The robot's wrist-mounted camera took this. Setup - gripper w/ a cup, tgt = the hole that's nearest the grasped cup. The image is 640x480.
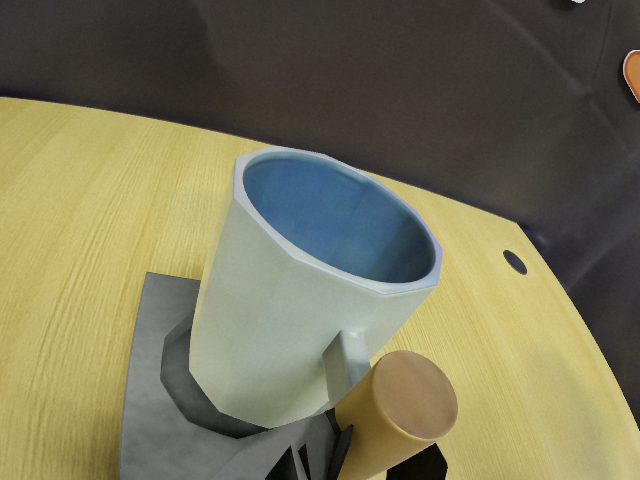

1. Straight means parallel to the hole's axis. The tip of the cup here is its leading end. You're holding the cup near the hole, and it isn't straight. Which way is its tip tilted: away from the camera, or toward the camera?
toward
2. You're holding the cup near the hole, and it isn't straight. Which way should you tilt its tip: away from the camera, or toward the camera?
away
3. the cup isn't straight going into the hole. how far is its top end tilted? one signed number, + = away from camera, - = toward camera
+4°
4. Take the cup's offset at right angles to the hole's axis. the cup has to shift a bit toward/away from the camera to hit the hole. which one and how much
toward, 4.2 mm
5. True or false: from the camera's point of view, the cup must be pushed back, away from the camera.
False
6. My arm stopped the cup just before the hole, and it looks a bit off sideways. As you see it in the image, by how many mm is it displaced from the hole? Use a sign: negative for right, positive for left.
-12.0 mm
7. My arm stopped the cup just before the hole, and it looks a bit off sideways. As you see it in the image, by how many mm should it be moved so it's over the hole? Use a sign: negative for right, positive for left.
+12.0 mm
